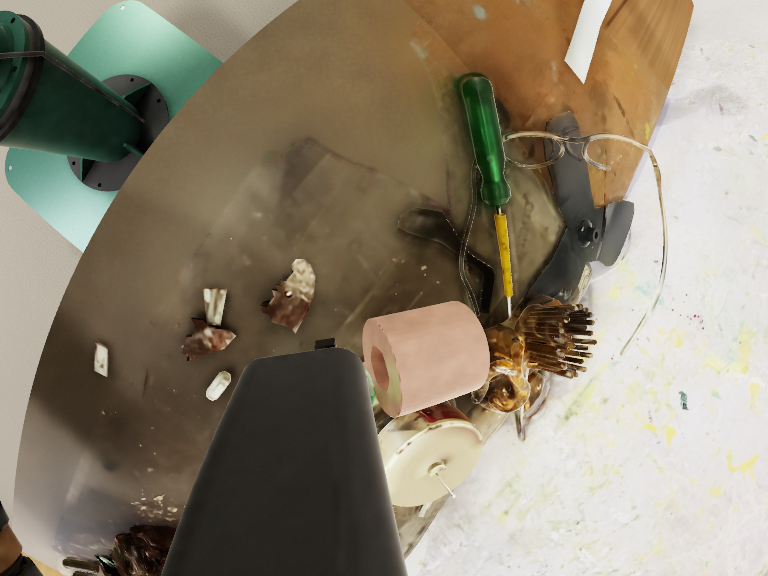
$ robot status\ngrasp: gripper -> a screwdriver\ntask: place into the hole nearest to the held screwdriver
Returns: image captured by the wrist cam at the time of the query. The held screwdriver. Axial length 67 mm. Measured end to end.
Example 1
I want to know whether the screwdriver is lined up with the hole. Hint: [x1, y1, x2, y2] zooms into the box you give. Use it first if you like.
[300, 310, 450, 460]
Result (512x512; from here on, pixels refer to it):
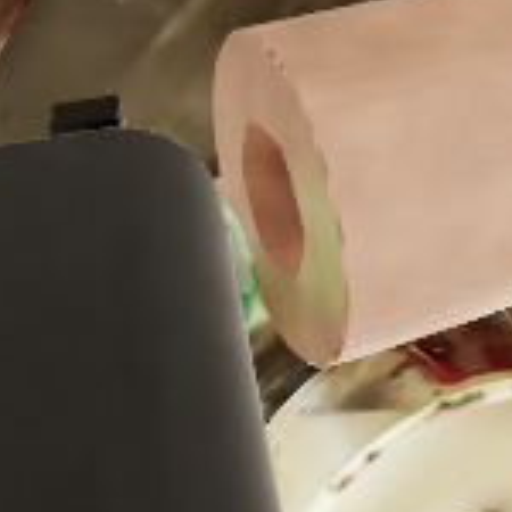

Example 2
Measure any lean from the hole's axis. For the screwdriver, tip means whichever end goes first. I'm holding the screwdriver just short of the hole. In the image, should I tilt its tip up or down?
Down

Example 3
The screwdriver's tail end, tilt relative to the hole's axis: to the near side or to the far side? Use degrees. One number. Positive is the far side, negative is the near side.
4

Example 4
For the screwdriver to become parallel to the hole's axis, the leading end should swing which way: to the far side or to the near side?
far side

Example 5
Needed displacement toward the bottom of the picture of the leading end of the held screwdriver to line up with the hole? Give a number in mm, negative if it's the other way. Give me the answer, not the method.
-8

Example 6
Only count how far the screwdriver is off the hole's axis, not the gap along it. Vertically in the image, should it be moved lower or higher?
Higher

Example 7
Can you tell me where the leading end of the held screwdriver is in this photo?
(246, 254)

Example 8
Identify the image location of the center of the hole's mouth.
(271, 201)

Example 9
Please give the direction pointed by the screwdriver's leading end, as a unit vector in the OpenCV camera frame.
[0.93, -0.23, 0.29]

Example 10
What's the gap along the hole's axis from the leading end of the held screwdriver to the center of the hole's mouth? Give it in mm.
6 mm

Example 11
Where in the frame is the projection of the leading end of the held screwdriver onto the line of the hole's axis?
(238, 209)

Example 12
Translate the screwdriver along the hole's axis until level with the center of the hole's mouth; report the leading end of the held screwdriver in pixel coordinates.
(279, 245)
